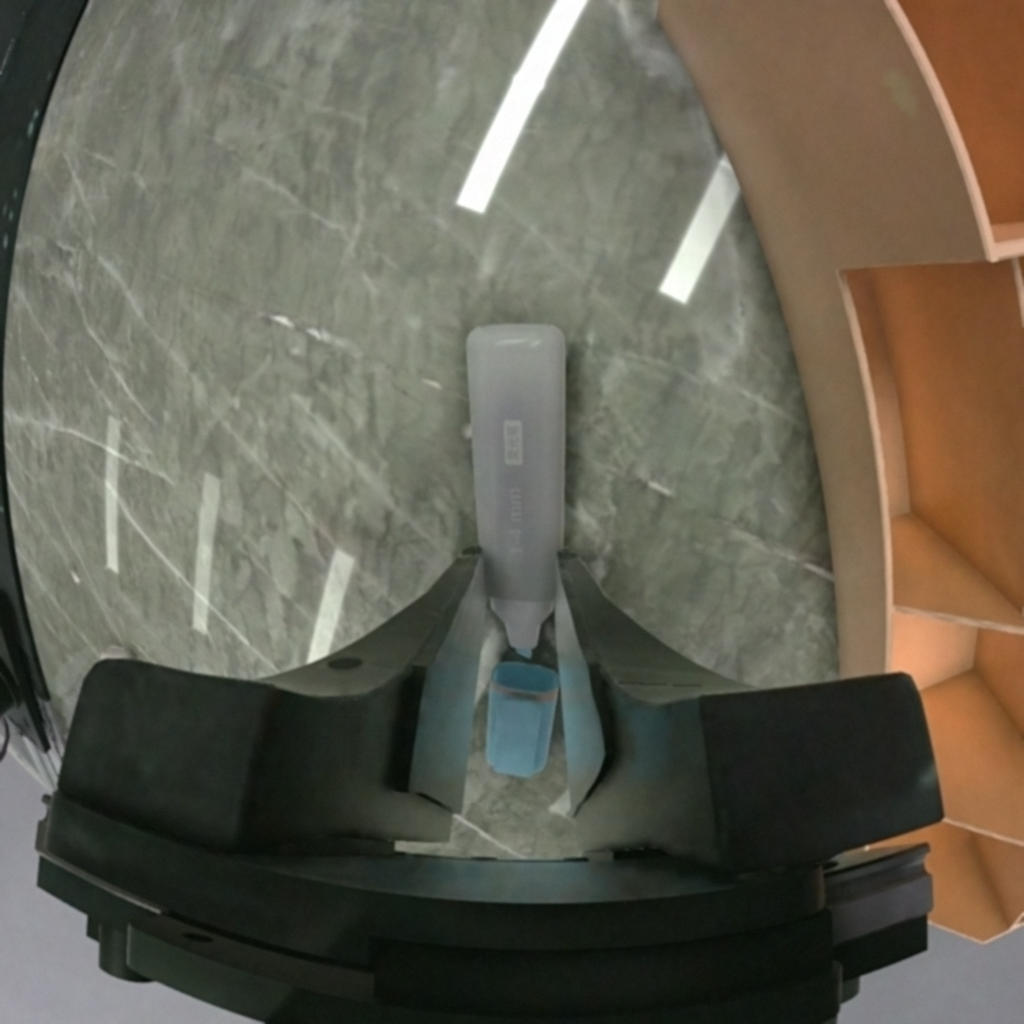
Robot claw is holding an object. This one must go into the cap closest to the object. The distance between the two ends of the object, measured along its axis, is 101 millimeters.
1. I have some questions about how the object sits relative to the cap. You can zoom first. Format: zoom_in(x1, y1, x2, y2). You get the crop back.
zoom_in(440, 580, 600, 740)
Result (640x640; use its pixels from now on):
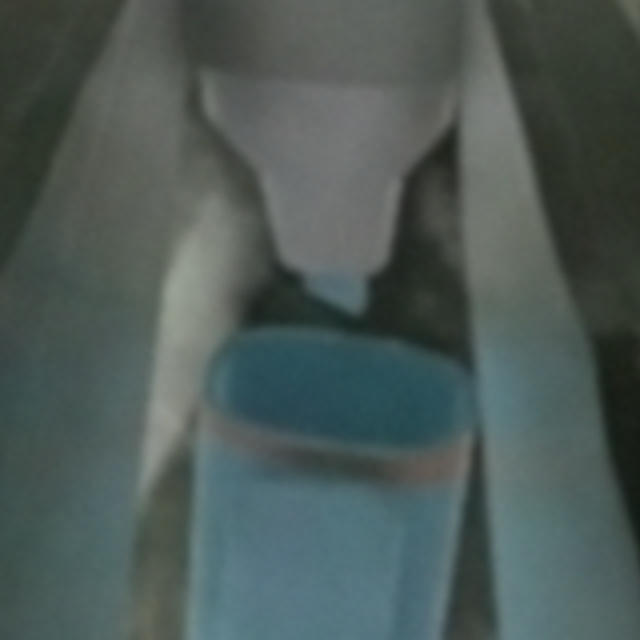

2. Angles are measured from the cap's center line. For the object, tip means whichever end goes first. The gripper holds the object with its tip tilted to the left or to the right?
The tip is tilted to the right.

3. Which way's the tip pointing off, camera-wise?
Away from the camera.

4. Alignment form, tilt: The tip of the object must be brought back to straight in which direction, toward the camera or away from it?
The tip must be brought back 5° toward the camera.

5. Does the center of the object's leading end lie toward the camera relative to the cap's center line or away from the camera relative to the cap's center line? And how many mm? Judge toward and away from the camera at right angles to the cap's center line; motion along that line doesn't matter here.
2.4 mm toward

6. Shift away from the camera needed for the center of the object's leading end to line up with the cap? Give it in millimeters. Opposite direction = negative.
2.4
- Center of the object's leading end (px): [346, 305]
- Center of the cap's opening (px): [340, 390]
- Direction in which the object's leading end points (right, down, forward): [0.03, 0.89, 0.46]
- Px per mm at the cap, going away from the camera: 7.6
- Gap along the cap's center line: 11.2 mm
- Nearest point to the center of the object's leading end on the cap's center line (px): [351, 287]
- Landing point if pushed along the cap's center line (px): [335, 408]
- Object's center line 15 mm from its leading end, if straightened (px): [361, 153]
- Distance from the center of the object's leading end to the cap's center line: 2.4 mm
